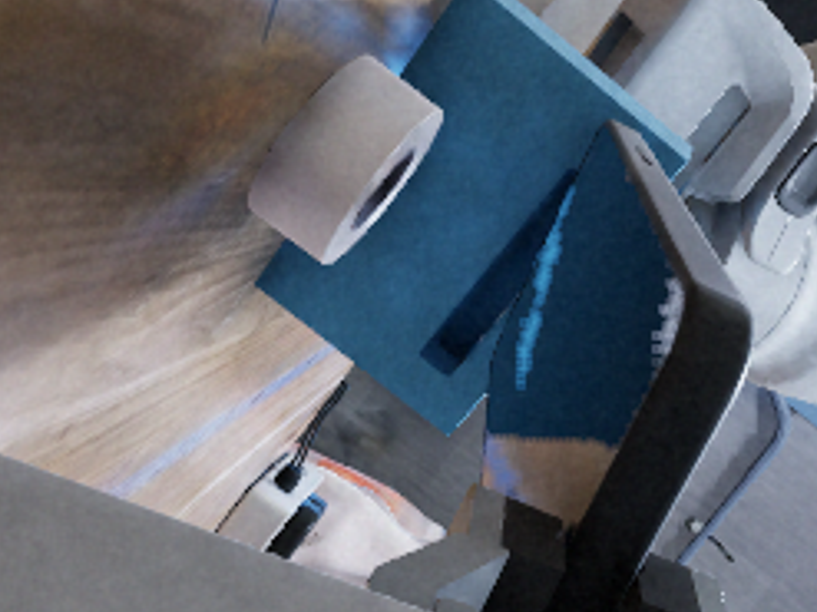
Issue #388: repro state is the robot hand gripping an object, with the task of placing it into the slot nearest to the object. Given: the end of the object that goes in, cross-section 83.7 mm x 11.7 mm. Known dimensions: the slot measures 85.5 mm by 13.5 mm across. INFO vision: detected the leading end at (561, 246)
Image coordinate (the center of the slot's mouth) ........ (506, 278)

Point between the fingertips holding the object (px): (573, 561)
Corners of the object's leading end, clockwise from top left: (596, 130), (630, 146), (529, 354), (496, 340)
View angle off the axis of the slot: 24 degrees
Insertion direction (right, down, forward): [0.16, -0.35, 0.92]

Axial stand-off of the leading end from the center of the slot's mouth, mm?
Unclear at this size: probably 0 to 28 mm. A closer look would help.
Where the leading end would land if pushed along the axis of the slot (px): (570, 233)

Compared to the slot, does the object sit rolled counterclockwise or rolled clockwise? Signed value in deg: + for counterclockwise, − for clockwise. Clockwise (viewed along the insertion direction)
+13

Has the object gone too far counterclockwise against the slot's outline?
Yes

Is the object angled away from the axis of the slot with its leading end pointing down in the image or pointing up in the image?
Down

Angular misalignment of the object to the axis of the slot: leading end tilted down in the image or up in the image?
Down

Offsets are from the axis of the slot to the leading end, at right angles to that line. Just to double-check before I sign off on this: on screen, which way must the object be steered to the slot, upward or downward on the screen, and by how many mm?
Downward, 16.3 mm

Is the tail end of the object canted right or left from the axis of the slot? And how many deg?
Right, 13 degrees

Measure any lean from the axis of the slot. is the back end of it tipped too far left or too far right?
right
